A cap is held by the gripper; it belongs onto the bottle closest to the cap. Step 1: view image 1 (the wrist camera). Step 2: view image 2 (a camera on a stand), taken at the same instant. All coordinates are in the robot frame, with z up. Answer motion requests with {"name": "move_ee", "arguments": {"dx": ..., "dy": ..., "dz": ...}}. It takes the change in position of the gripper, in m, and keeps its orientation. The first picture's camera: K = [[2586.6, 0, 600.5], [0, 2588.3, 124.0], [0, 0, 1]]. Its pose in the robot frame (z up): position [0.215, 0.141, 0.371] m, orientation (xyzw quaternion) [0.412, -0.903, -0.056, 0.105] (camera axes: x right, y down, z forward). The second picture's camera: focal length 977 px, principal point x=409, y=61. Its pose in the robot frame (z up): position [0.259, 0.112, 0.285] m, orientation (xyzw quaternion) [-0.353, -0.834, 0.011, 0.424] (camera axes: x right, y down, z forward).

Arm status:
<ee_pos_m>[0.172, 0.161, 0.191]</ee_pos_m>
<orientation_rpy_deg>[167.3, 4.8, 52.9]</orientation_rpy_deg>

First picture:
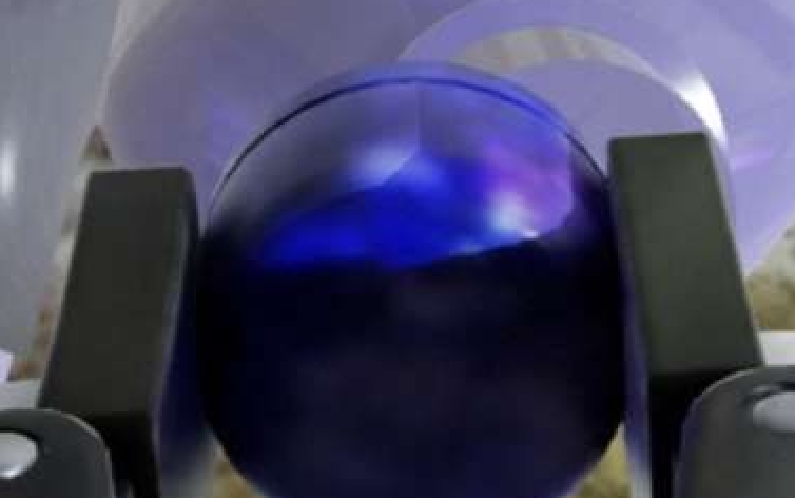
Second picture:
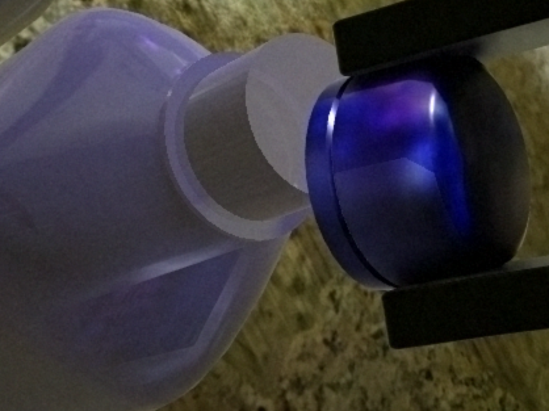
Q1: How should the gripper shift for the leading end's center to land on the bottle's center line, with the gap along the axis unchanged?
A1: {"name": "move_ee", "arguments": {"dx": -0.008, "dy": -0.009, "dz": 0.000}}
